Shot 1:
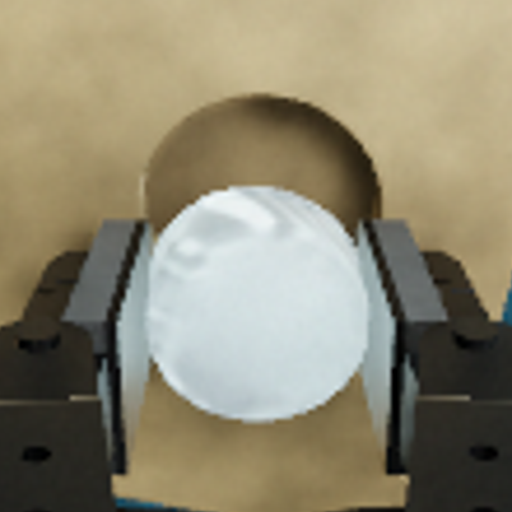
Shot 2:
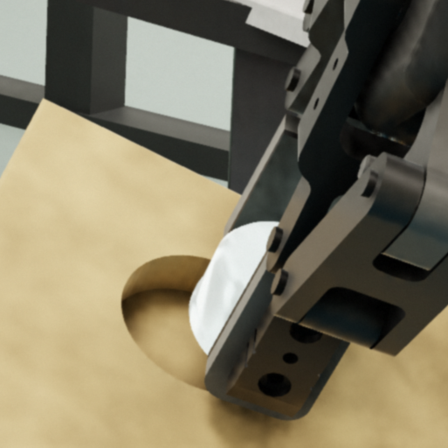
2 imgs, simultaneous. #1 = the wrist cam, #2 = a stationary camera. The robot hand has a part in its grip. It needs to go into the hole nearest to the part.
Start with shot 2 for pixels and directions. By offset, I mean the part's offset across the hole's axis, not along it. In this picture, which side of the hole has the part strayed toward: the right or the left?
It has strayed toward the right.
